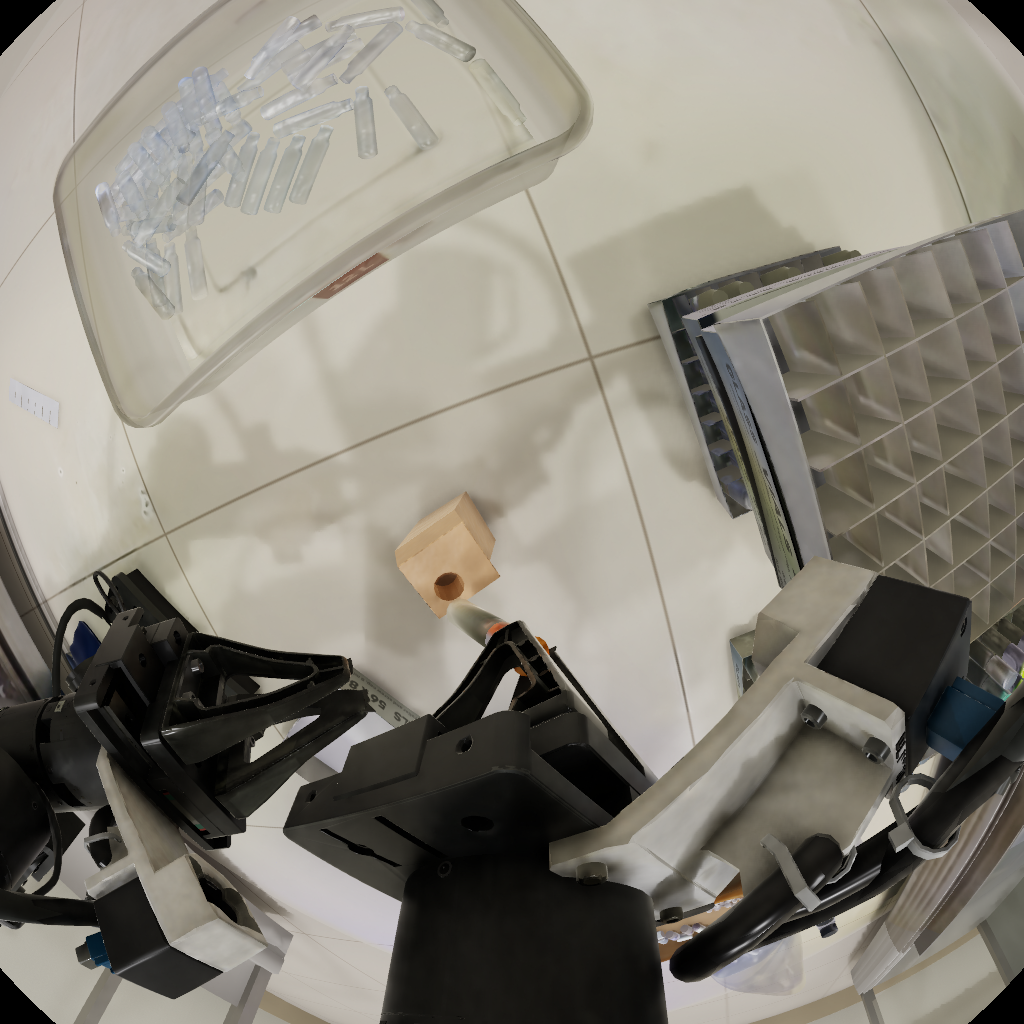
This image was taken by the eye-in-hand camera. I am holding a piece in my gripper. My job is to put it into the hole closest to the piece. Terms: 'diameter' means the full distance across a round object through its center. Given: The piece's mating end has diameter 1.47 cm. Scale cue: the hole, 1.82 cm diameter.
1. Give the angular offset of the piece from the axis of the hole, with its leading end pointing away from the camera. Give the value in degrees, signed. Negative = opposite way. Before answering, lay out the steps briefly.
Leading end at (459, 611)
30 mm back along its center line: (480, 625)
If it were straight, that would be at (471, 640)
The difference has a component of 8.6 px closer to the camera
At about 1.84 px/mm, that's 8.6 / 1.84 = 4.7 mm
Its tail end leans asin(4.7 / 30) = 9° that way, so its leading end points farther from the camera
=> 9
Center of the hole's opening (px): (449, 586)
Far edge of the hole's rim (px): (454, 599)
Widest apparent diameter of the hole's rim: 31 px
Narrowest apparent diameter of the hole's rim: 28 px
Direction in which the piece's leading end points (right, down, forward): [-0.43, -0.02, 0.90]
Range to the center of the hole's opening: 27.6 cm
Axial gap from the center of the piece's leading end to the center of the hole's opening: 32.3 mm
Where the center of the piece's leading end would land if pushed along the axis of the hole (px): (448, 587)
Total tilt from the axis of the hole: 15 degrees
